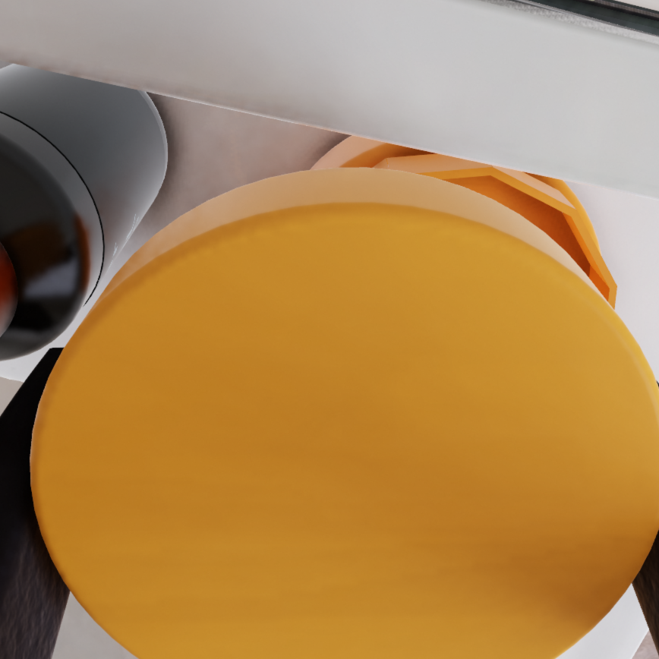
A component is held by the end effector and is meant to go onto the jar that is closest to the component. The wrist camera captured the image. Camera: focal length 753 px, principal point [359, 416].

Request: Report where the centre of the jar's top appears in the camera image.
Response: [444, 342]
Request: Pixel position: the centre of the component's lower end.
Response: [351, 445]
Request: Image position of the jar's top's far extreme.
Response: [463, 478]
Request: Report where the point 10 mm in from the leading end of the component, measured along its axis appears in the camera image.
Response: [352, 490]
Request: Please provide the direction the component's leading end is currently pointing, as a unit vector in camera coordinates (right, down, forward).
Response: [-0.03, -0.52, 0.85]
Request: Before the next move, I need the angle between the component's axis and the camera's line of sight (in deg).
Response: 34°
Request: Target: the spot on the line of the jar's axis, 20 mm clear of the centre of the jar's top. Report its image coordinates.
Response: [459, 394]
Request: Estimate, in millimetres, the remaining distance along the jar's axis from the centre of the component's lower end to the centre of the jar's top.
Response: 46 mm
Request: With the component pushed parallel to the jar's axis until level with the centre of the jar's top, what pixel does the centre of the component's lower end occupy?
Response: [344, 306]
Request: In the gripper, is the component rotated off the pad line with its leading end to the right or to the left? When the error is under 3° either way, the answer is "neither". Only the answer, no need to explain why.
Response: neither
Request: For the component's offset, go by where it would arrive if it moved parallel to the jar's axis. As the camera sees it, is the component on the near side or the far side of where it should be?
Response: the near side
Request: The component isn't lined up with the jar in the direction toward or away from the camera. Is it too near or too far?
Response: Too near
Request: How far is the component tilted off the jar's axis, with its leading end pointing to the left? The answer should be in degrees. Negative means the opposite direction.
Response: 0
